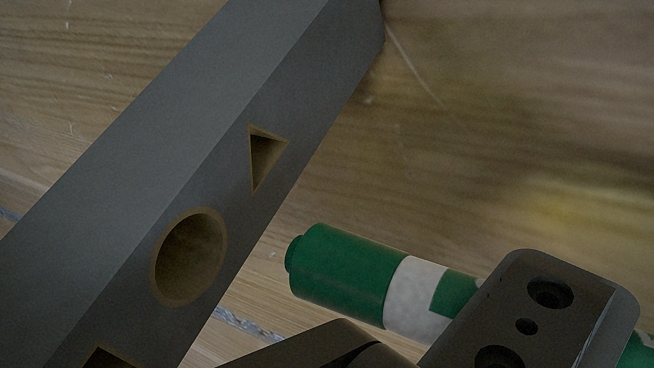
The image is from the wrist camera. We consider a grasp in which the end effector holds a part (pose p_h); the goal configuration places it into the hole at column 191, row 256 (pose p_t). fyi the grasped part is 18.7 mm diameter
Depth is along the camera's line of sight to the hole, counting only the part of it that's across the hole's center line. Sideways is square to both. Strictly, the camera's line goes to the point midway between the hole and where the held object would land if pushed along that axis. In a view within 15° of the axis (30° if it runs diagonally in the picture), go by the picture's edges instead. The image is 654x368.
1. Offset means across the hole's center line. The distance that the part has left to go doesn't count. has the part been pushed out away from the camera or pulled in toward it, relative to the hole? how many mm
pushed out away from the camera, 13.9 mm

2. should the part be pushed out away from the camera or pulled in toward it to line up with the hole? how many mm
pulled in toward the camera, 13.9 mm

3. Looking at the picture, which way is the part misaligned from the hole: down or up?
Up

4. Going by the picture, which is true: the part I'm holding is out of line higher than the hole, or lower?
higher
